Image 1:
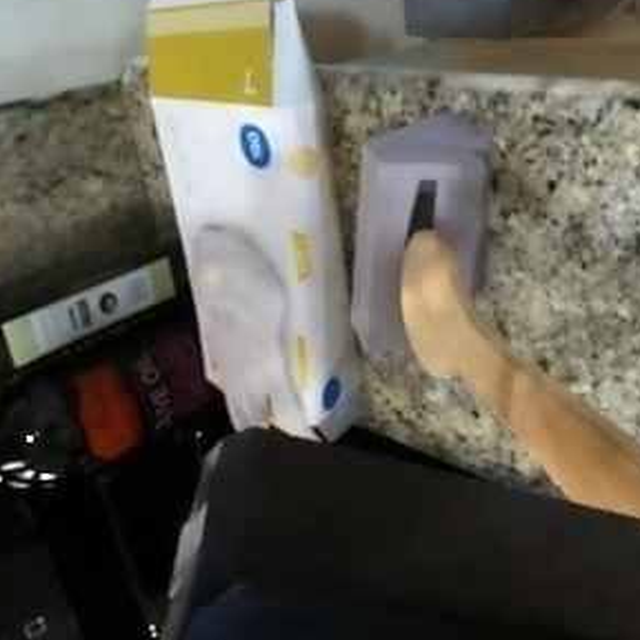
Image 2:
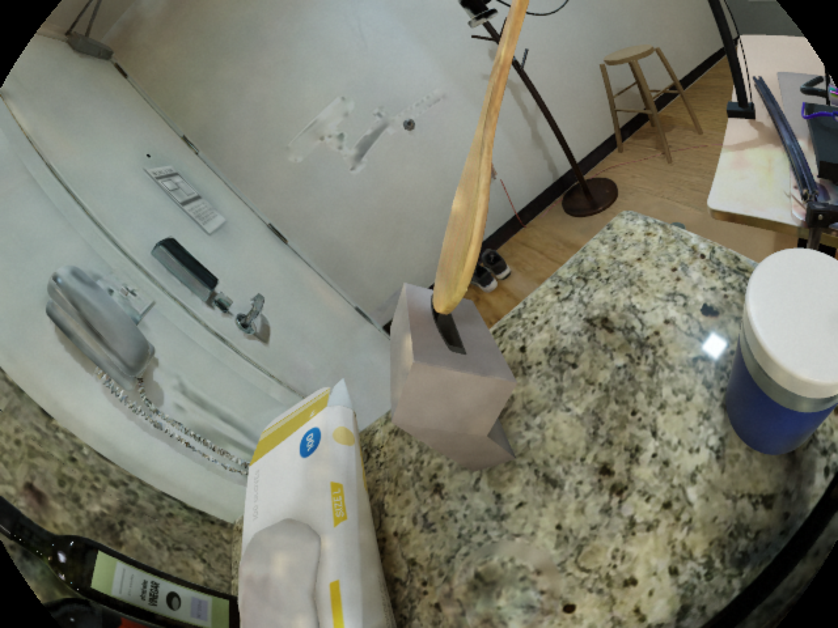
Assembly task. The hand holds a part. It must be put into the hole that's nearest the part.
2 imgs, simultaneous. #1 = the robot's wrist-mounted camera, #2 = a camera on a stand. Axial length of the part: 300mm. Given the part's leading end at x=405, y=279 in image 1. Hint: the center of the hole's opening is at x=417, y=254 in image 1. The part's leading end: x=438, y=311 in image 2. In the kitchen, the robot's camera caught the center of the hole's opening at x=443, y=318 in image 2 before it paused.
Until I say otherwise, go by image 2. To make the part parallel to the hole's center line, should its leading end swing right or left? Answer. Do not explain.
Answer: Left
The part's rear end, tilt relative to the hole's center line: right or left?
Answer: Left
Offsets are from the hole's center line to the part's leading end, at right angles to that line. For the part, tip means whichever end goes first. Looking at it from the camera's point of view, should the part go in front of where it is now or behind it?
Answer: behind
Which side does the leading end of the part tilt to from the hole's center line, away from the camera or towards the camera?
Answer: Towards
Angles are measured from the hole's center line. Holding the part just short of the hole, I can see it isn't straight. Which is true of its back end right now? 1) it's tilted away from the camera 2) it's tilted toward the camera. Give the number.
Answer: 1
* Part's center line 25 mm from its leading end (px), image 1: x=418, y=292
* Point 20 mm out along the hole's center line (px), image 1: x=428, y=269
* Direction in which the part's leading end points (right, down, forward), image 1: [-0.33, -0.21, 0.92]
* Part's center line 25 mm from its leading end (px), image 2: x=450, y=268
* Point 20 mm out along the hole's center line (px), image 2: x=454, y=288
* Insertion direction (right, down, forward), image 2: [-0.29, 0.87, 0.39]
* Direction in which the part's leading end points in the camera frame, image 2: [-0.26, 0.93, 0.25]
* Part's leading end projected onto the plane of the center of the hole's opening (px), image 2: x=433, y=323
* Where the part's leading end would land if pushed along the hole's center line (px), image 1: x=401, y=273
